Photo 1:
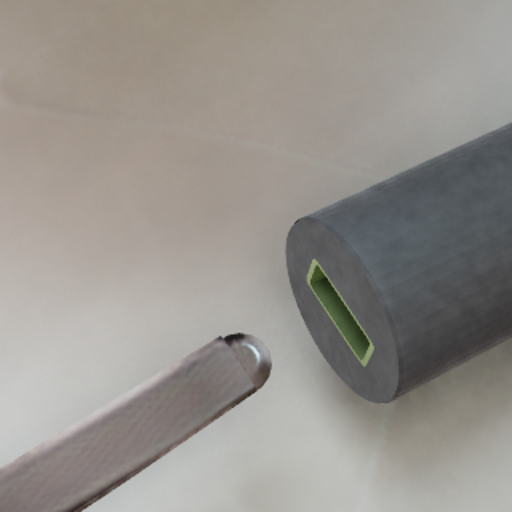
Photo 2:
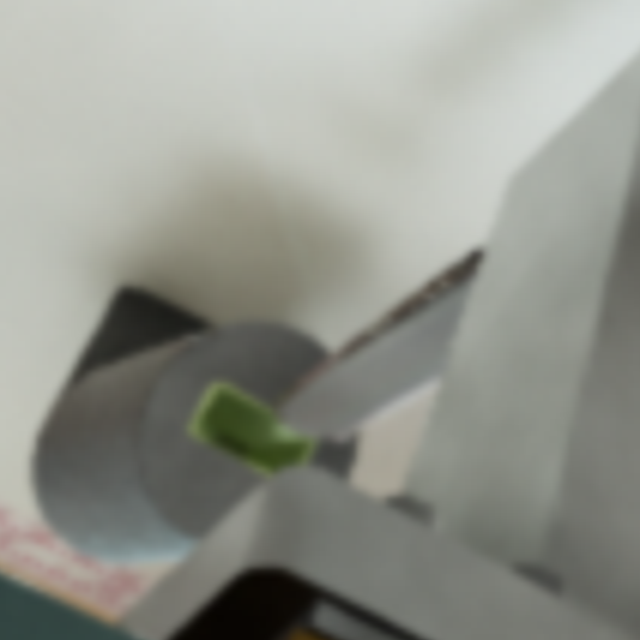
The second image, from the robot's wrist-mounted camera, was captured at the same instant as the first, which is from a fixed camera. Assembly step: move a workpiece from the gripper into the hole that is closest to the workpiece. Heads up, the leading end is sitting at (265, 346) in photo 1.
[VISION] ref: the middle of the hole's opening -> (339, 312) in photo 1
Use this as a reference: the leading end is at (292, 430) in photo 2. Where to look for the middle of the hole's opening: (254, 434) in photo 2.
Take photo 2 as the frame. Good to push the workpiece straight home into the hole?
Not yet. Tilt the workpiece's tail end 12° toward the bottom of the picture and 5° nearer to the camera, pivoting on its leading end. Then push it straight in.
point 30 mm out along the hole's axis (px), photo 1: (160, 400)
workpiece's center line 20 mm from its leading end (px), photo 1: (148, 422)
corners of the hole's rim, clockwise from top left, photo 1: (316, 262), (370, 343), (361, 362), (309, 283)
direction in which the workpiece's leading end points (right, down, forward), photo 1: [0.83, -0.54, 0.13]
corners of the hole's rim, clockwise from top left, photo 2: (219, 384), (312, 436), (288, 482), (193, 431)
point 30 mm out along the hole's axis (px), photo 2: (352, 412)
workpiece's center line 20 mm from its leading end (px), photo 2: (369, 377)
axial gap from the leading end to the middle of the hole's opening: 12.7 mm
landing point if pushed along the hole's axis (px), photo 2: (253, 438)
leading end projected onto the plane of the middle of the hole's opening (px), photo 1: (339, 310)
